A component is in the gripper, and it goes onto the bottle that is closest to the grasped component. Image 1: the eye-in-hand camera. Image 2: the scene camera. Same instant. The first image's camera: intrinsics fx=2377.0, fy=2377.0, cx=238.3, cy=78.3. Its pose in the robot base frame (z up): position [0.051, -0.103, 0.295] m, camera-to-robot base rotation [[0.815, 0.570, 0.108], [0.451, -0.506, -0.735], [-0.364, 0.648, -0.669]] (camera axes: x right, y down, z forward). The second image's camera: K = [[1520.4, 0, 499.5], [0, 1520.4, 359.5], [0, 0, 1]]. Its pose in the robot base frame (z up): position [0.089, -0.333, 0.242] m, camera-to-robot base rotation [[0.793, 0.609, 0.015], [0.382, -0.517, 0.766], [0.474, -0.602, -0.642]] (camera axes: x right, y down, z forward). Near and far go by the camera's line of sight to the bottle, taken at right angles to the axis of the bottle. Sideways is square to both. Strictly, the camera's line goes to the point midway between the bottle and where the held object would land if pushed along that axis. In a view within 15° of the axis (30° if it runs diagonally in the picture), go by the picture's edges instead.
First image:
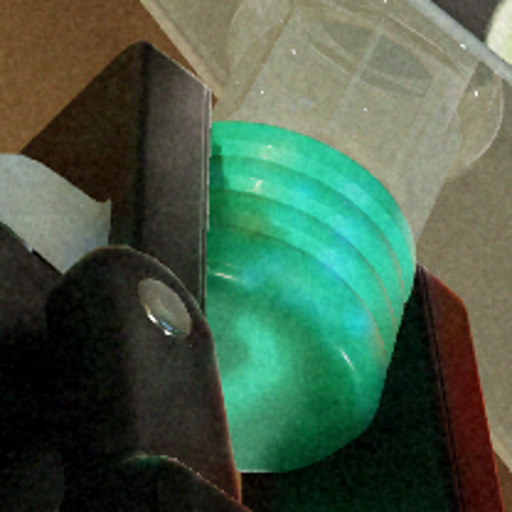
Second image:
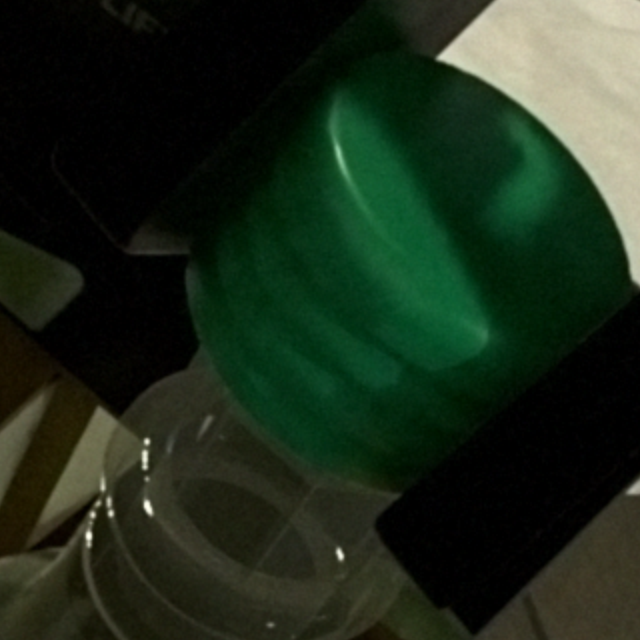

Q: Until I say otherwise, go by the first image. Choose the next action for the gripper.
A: Swing the component's rear end 6.9 deg left, pivoting on its leading end. Move the component 1.6 mm right. Then push it straight on.
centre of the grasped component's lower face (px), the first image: [266, 225]
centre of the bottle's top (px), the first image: [301, 198]
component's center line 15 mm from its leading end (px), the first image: [221, 362]
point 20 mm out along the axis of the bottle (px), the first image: [214, 370]
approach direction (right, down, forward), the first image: [0.36, -0.65, 0.67]
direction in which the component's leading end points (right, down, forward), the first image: [0.25, -0.68, 0.69]
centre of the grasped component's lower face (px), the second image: [348, 341]
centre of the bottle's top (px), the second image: [346, 382]
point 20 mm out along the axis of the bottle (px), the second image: [475, 196]
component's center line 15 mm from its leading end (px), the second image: [470, 209]
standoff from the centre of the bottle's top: 4.1 mm
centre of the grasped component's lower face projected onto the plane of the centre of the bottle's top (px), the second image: [325, 375]
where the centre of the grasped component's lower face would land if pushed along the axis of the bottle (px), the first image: [283, 192]
